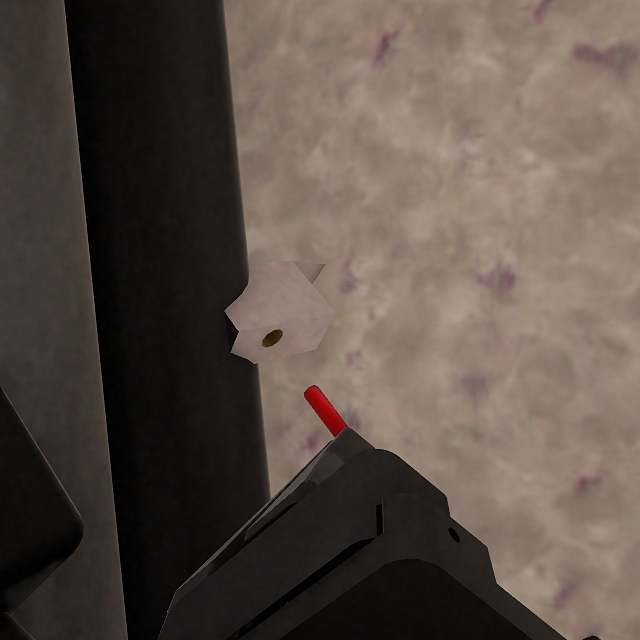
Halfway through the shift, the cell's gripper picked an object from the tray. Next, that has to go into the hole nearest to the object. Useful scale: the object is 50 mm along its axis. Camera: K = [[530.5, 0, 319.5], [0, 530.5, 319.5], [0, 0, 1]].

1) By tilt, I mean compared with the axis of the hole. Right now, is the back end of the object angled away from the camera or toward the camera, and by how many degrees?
Away from the camera, 19 degrees
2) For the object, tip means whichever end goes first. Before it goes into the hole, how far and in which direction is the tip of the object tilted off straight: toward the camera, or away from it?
19° toward the camera
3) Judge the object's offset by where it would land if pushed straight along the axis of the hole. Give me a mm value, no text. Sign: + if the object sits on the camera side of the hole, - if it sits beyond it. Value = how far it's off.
-3.0
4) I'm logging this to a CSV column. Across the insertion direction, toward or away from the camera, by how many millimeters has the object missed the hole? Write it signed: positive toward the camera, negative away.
-3.0
